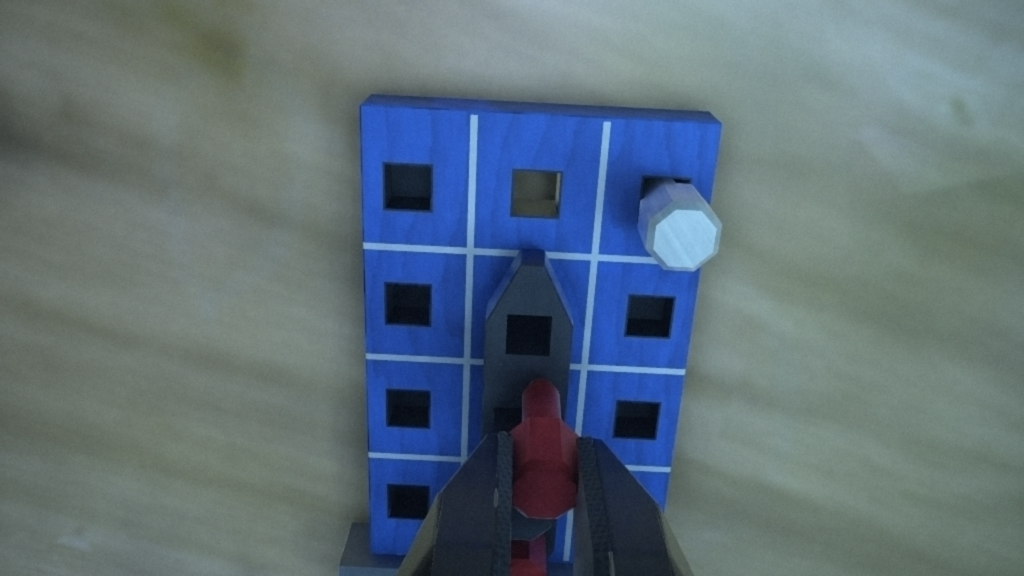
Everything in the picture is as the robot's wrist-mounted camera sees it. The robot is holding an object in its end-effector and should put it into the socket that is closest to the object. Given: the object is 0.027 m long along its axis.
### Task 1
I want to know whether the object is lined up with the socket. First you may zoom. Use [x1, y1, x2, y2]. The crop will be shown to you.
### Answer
[380, 220, 690, 530]
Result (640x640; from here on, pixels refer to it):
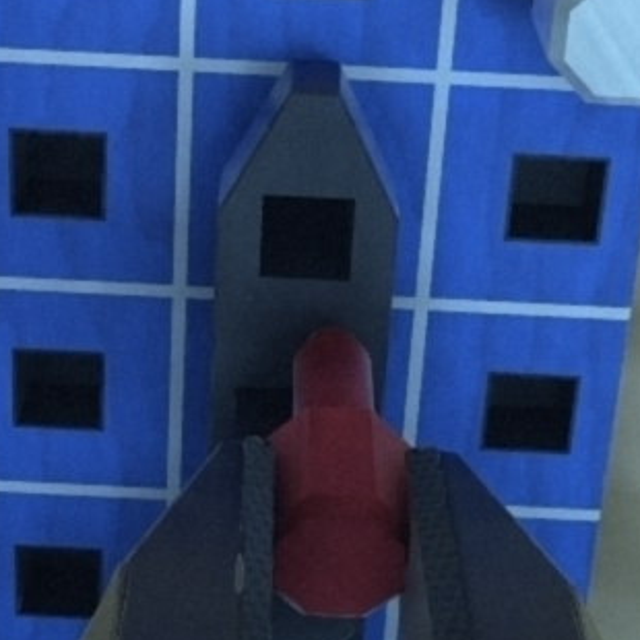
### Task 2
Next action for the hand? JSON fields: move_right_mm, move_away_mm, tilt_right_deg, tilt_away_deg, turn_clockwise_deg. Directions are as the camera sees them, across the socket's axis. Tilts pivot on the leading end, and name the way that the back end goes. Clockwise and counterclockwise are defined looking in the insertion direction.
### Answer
{"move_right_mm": -1.9, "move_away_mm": -9.3, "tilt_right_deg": 0, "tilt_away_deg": -4, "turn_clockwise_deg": 0}
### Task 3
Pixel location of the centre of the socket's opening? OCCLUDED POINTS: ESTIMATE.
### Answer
(306, 238)
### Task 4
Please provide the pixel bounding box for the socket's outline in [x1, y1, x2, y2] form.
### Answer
[258, 194, 356, 281]
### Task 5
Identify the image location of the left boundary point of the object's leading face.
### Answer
(300, 346)
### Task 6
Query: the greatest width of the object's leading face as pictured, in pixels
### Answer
62 px
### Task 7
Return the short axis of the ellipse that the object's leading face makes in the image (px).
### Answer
51 px
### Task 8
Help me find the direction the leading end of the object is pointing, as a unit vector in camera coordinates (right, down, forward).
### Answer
[0.01, -0.46, 0.89]
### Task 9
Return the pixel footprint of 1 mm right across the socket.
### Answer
12.1
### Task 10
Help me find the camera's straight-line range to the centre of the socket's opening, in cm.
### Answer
14.0 cm
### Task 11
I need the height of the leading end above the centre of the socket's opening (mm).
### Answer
2 mm
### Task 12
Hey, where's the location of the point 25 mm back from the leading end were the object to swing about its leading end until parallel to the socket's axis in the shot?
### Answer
(336, 525)
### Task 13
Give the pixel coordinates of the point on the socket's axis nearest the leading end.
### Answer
(306, 246)
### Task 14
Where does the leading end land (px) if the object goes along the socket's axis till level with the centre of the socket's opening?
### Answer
(330, 336)
